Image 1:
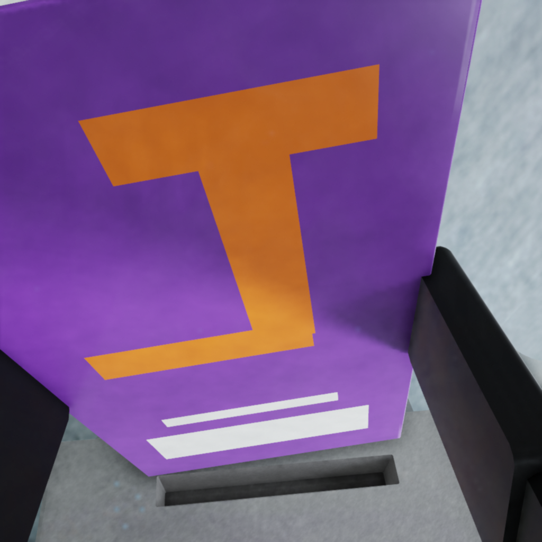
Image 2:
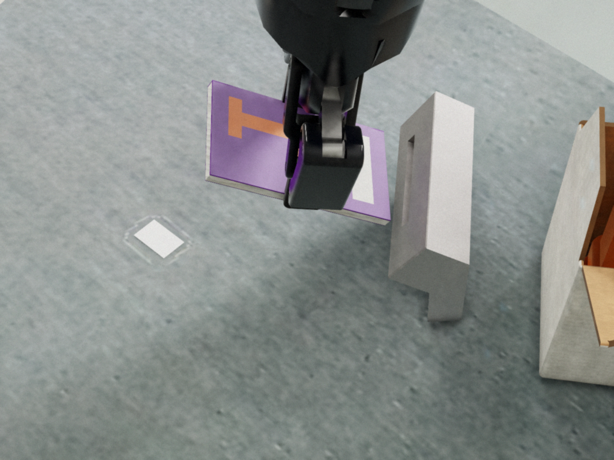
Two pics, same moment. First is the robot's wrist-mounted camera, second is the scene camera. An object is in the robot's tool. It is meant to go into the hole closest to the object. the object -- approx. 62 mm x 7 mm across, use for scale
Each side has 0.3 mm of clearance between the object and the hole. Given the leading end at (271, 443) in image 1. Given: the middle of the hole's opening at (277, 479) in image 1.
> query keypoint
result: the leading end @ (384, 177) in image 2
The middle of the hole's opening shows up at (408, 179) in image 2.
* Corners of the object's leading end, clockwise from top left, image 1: (148, 448), (393, 410), (400, 438), (147, 477)
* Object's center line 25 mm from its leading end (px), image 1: (254, 406)
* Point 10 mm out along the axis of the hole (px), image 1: (278, 467)
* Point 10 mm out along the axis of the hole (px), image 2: (393, 173)
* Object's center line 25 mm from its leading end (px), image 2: (347, 167)
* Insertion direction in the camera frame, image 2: [0.89, 0.33, 0.32]
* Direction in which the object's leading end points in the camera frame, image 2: [0.88, 0.21, 0.43]
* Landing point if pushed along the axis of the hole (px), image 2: (403, 185)
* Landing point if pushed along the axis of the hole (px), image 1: (270, 461)

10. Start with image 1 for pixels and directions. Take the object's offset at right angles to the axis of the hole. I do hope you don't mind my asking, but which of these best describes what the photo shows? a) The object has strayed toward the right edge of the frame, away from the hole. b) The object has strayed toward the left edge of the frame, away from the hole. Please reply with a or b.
b

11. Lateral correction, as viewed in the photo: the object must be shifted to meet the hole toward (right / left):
Right

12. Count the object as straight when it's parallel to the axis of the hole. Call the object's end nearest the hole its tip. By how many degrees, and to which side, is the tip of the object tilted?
8.4° to the right

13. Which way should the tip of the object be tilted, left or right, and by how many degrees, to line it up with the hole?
Left, 8.4 degrees

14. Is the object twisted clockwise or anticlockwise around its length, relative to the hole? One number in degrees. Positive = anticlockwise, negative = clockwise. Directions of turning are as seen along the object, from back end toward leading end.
+0.7

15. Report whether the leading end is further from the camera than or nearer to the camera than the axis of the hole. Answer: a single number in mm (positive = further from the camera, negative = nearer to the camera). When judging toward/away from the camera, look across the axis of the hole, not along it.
+5

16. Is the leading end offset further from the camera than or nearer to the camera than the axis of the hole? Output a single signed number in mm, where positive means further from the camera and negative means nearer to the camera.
+5

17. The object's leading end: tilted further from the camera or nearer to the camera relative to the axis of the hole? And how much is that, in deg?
3.4° further

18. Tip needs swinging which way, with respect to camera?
Toward the camera.

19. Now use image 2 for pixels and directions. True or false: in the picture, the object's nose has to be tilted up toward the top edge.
False

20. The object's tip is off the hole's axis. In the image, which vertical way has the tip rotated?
Up
